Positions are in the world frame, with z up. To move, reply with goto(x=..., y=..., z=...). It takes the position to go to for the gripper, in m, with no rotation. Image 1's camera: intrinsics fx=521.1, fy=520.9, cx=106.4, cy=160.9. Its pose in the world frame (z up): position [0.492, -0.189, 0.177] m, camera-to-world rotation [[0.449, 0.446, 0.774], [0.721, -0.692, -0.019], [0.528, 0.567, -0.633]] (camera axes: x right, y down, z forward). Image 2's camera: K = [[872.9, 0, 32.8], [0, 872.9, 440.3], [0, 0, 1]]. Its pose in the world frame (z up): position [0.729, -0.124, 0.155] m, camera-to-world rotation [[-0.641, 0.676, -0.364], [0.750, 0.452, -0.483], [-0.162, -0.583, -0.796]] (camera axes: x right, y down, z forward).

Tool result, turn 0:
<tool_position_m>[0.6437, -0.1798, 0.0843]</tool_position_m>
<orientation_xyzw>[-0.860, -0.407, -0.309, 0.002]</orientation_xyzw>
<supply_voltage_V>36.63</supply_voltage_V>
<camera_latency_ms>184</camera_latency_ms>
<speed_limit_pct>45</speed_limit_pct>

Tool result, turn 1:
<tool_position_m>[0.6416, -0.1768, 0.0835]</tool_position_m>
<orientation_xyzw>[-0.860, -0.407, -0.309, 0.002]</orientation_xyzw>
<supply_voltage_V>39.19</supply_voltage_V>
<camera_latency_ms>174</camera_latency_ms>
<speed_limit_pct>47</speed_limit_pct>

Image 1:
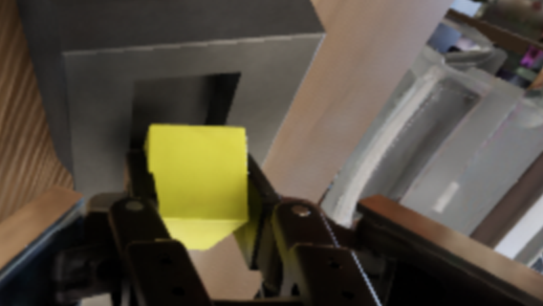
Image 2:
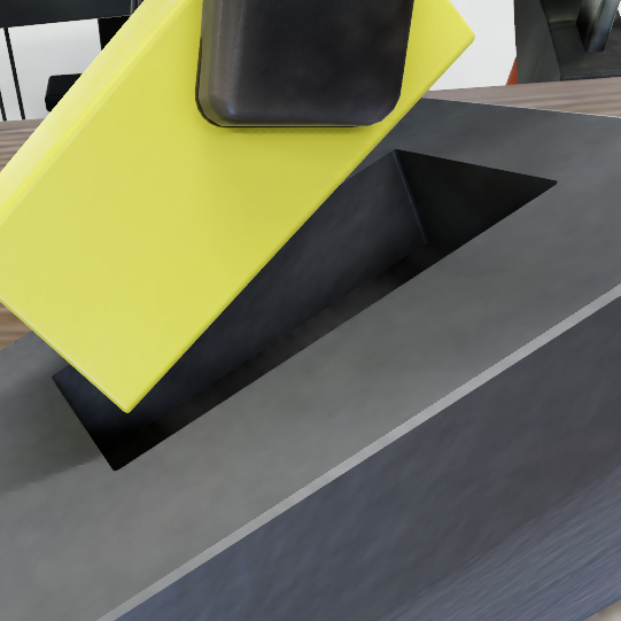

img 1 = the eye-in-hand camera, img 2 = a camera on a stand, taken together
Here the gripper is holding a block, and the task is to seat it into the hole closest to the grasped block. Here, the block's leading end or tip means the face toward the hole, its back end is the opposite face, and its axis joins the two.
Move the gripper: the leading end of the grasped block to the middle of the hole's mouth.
goto(x=0.6433, y=-0.1726, z=0.0743)
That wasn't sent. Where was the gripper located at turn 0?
[0.6437, -0.1798, 0.0843]
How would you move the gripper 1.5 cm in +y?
goto(x=0.6416, y=-0.1618, z=0.0835)
